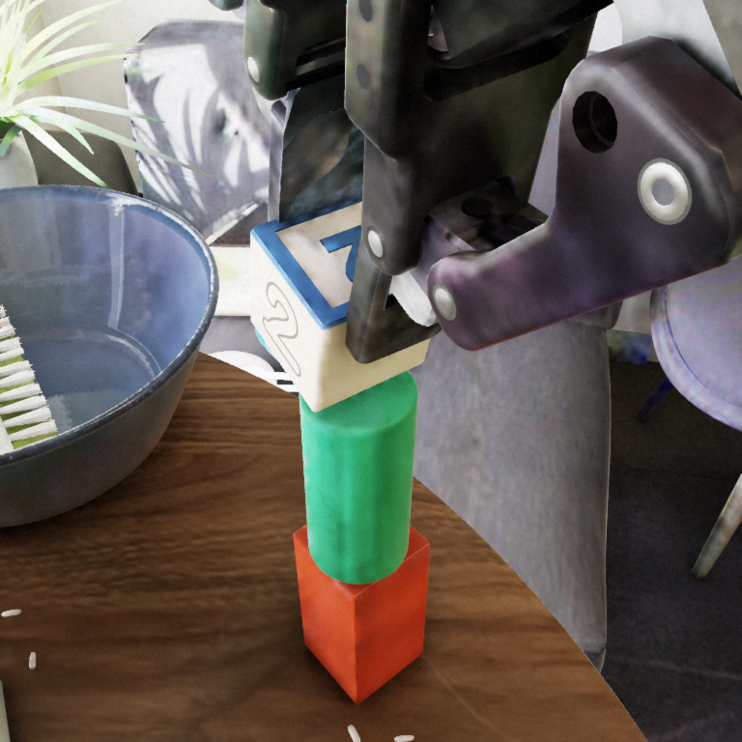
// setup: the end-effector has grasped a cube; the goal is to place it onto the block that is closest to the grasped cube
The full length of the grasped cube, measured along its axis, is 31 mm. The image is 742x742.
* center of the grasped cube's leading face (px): x=336, y=342
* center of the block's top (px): x=358, y=388
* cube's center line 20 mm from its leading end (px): x=344, y=286
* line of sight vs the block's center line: 47.0 degrees

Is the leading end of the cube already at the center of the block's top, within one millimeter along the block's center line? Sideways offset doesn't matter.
no
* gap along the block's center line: 8.8 mm
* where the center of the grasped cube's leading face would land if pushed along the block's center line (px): x=337, y=369
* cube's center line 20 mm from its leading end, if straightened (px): x=333, y=273

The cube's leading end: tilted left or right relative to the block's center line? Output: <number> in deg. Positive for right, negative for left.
-6.2

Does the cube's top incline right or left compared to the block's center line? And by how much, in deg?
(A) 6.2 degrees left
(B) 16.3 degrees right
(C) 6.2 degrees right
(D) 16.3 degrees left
C

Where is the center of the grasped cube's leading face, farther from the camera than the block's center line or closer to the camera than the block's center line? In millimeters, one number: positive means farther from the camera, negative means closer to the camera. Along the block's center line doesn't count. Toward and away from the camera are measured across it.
6.9

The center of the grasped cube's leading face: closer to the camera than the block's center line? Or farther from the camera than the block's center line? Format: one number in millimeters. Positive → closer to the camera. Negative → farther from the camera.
-6.9

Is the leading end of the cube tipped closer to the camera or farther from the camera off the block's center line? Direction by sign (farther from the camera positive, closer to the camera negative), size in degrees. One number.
12.4

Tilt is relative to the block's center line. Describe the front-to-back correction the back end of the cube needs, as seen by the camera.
Leaning away from the camera

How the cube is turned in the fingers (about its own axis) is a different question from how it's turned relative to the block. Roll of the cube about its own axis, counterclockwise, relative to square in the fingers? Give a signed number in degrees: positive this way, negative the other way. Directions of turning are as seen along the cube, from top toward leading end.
1.0
